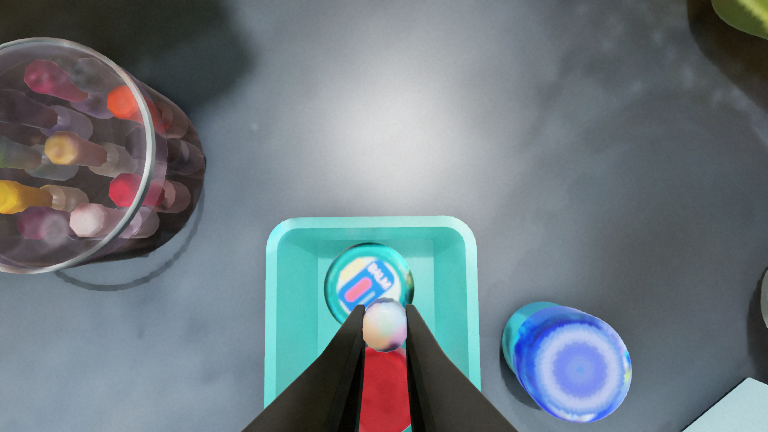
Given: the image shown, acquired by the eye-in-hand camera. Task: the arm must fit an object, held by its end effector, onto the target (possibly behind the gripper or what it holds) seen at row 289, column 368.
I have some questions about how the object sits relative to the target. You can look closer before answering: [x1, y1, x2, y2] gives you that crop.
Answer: [270, 170, 520, 420]
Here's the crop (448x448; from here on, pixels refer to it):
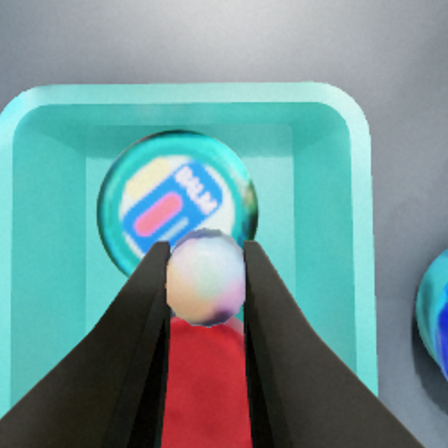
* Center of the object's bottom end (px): (206, 266)
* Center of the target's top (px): (176, 214)
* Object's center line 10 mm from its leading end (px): (205, 282)
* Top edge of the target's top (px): (176, 132)
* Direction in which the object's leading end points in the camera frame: [0.03, 0.04, 1.00]
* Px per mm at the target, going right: 4.6
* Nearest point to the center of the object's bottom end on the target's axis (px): (176, 214)

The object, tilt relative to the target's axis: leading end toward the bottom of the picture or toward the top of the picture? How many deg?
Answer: Up, 1 deg

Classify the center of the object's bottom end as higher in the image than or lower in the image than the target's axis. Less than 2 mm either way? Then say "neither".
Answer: Lower

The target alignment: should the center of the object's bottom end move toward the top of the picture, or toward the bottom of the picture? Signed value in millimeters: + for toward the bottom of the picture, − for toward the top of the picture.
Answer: -11.1

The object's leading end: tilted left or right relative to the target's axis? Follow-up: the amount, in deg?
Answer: Right, 1 deg
